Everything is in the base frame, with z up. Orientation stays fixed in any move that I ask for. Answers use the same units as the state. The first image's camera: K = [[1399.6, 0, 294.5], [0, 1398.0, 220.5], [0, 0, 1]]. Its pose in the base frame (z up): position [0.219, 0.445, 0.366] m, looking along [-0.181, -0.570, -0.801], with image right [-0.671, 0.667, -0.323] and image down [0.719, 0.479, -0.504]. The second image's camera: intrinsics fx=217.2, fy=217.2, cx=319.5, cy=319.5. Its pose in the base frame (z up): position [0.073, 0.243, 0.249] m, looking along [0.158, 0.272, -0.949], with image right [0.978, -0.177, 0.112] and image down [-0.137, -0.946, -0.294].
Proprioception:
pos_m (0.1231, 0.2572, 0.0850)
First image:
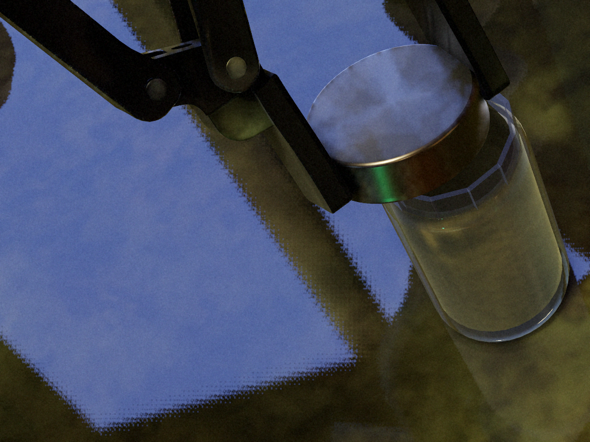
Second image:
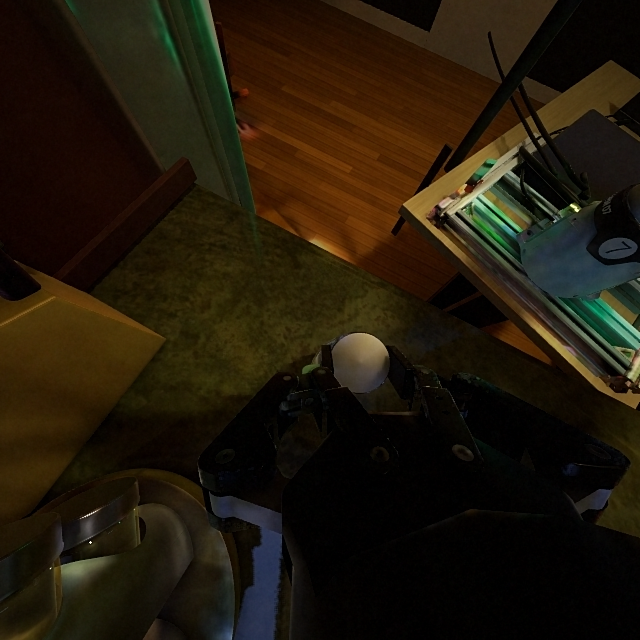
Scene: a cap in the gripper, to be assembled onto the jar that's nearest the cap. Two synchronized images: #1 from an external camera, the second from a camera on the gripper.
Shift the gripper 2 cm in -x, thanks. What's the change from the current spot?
(-0.0200, 0.0000, 0.0000)

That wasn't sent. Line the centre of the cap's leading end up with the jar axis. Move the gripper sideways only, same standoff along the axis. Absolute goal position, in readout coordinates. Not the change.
(0.1147, 0.2598, 0.0850)
